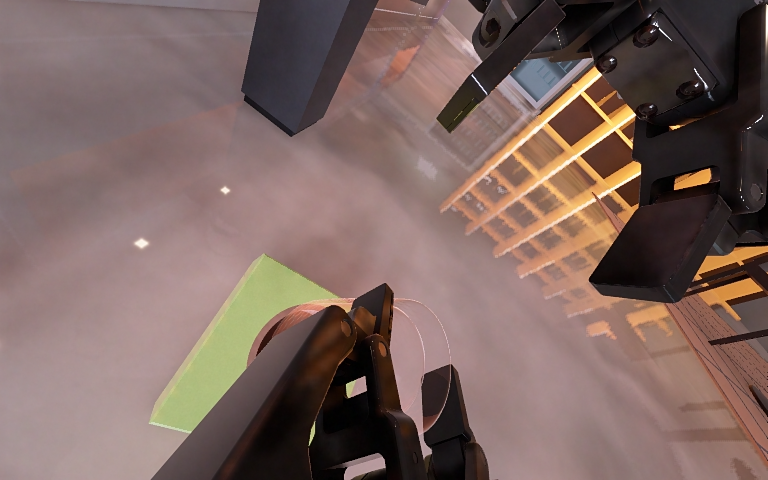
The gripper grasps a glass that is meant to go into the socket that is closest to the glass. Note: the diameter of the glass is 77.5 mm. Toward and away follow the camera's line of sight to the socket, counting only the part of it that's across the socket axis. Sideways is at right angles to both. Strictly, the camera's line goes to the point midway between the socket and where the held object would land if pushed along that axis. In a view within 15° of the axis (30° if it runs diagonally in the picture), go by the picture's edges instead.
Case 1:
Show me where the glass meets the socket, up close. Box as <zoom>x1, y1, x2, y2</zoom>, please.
<zoom>220, 210, 490, 480</zoom>
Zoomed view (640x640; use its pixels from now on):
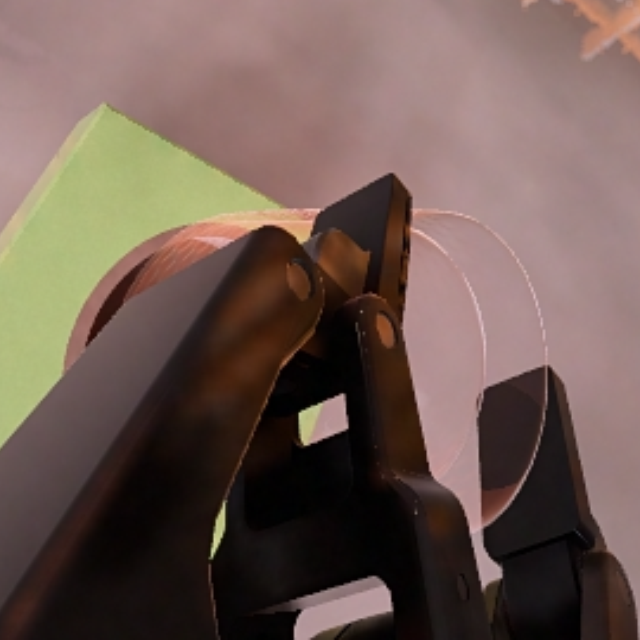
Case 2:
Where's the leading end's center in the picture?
(236, 341)
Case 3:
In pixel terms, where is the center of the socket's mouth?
(202, 351)
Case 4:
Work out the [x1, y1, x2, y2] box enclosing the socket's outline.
[80, 237, 300, 479]
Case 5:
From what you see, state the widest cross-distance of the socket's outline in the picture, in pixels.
253
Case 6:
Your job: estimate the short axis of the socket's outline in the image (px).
205
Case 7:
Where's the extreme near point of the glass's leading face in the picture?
(123, 297)
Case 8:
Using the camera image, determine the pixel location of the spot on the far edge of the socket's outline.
(292, 382)
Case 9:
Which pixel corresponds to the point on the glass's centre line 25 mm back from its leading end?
(281, 345)
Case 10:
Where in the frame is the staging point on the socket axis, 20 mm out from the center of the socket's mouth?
(223, 359)
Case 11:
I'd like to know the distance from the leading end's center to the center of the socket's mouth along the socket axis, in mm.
35
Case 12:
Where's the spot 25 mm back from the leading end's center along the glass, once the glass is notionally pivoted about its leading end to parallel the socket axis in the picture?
(272, 352)
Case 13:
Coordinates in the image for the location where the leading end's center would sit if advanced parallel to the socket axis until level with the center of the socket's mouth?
(196, 328)
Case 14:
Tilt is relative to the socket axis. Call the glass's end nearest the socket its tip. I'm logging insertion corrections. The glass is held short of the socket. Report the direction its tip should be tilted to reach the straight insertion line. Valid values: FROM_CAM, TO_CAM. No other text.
FROM_CAM
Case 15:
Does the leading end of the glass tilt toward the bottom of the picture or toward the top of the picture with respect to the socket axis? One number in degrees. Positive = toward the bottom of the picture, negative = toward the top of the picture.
+6
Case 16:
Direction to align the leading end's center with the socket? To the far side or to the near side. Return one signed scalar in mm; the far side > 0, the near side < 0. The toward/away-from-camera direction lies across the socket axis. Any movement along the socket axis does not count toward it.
+5
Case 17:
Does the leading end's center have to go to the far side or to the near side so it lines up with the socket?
far side
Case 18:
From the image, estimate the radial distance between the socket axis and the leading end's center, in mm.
8
